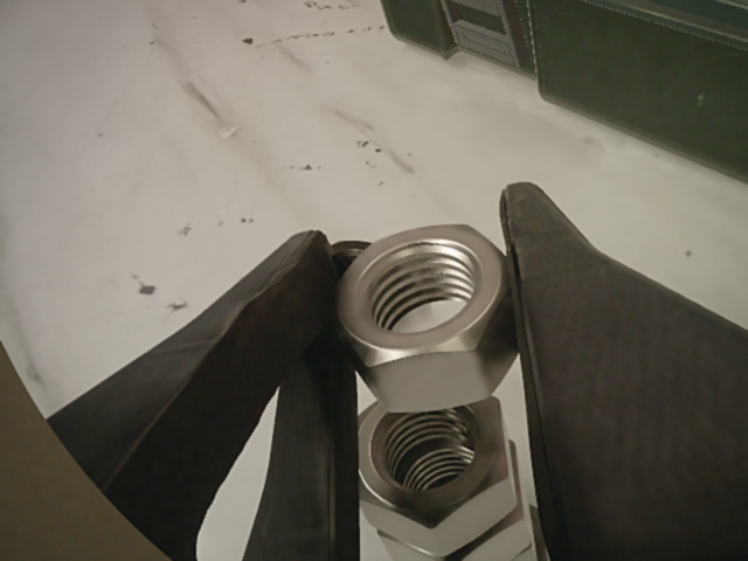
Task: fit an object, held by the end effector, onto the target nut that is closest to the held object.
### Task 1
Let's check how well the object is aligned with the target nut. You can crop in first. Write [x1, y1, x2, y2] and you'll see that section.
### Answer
[280, 191, 650, 561]
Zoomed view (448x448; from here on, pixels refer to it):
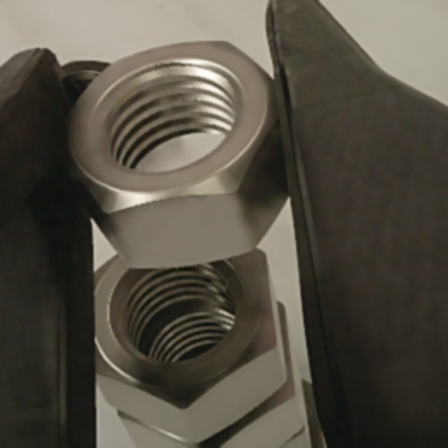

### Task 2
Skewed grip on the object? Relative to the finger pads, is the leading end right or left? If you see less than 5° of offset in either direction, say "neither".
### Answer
neither

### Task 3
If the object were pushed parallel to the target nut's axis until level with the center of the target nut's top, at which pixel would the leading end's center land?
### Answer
(216, 262)

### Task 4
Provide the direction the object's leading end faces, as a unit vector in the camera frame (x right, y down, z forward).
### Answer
[0.28, 0.69, 0.67]

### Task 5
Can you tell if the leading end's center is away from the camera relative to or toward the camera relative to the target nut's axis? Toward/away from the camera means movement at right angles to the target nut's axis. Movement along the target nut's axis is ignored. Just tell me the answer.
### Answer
Away

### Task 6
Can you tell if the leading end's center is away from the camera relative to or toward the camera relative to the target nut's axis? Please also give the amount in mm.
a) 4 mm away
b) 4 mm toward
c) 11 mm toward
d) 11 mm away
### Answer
a

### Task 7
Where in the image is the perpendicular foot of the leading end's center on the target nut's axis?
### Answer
(144, 227)

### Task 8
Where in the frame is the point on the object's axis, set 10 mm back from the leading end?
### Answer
(170, 126)

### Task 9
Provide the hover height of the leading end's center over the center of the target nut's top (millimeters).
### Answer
16 mm

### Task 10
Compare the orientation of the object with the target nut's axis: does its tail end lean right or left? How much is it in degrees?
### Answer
Left, 1°

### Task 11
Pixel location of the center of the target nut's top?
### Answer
(174, 302)

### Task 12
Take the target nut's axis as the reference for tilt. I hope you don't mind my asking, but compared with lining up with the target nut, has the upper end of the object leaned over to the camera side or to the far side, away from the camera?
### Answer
Far side
